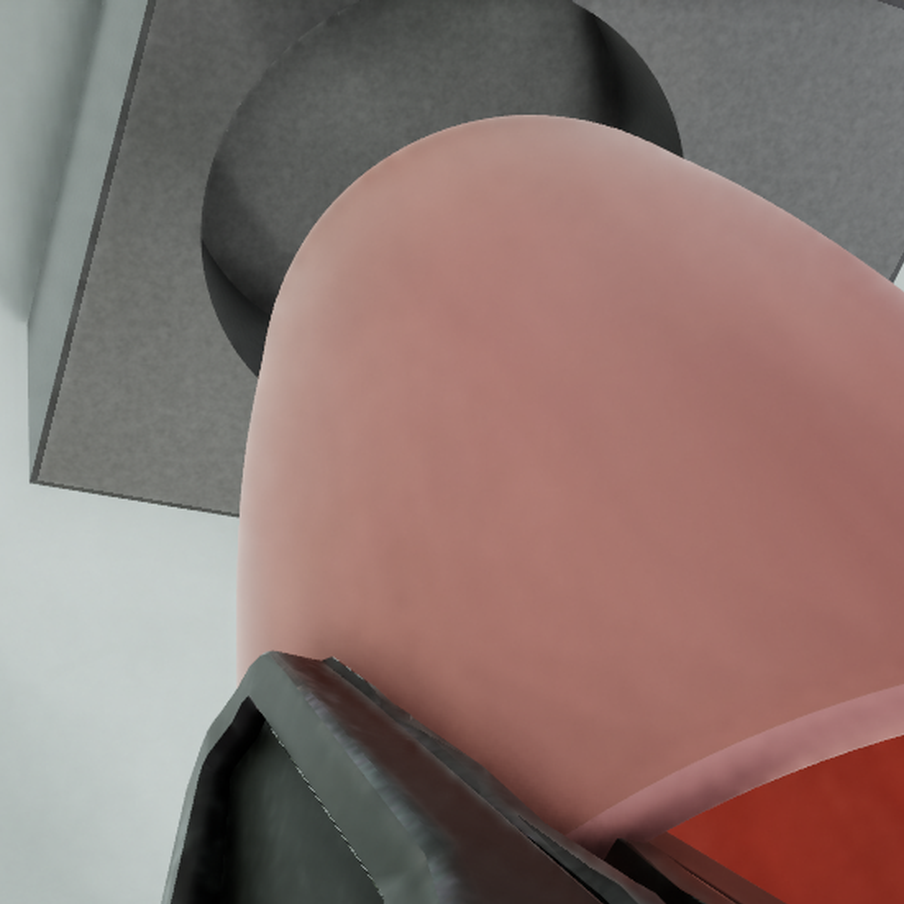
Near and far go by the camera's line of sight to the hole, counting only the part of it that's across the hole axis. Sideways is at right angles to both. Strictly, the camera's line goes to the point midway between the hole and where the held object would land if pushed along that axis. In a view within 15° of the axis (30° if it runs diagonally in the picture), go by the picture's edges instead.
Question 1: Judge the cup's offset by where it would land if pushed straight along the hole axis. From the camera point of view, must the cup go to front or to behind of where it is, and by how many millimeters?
To behind, 11.0 mm
